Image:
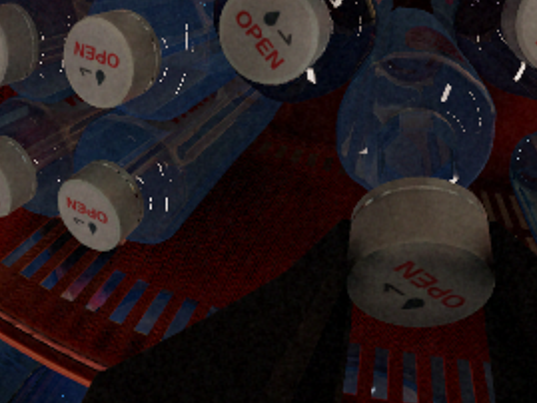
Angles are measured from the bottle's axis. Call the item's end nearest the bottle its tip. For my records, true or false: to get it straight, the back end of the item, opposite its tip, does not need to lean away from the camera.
True
